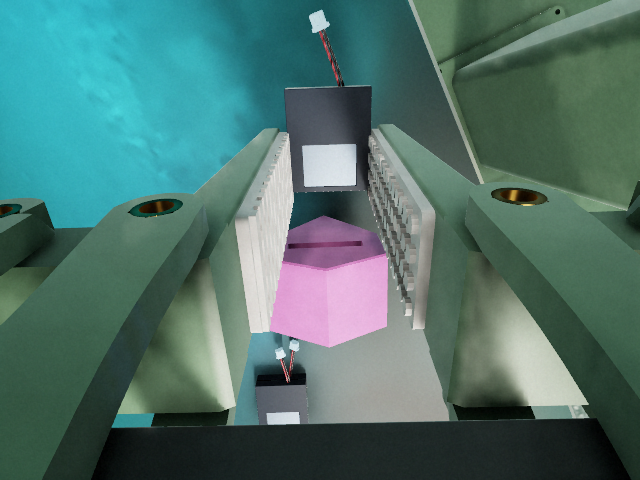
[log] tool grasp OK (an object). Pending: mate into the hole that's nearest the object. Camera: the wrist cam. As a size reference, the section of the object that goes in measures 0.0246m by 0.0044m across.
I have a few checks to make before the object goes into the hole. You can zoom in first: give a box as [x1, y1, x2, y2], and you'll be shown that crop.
[220, 0, 590, 370]
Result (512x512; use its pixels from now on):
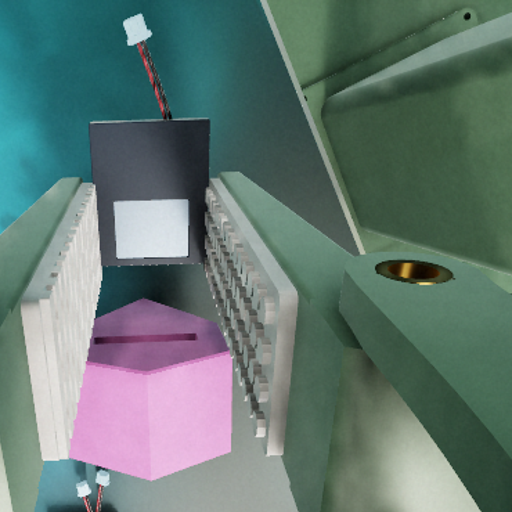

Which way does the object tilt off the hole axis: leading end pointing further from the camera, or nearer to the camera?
Further

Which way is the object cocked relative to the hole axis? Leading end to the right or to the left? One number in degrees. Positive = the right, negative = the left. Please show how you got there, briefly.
Leading end at (152, 261)
30 mm back along its center line: (149, 122)
If it were straight, that would be at (147, 122)
The difference has a component of 0.9 px to the right
At about 4.77 px/mm, that's 0.9 / 4.77 = 0.2 mm
Its tail end leans asin(0.2 / 30) = 0° that way
So: 0

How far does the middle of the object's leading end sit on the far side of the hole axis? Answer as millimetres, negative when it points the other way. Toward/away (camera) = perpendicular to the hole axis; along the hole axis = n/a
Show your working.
Leading end at (152, 261), hole at (145, 338)
Gap along the axis ≈ 19.6 mm
Pushed straight in, it lands at (155, 342)
Its miss has a component of 4.3 px nearer to the camera
Scale that way ≈ 1.3 px/mm
Offset = 4.3 / 1.3 = 3.3 mm
So: -3.3

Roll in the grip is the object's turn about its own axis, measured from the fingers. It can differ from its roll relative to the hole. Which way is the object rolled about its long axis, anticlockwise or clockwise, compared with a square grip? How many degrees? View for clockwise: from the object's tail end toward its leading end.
1° clockwise

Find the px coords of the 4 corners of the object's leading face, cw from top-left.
(100, 260), (205, 257), (207, 263), (98, 266)

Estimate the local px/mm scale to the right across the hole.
4.1
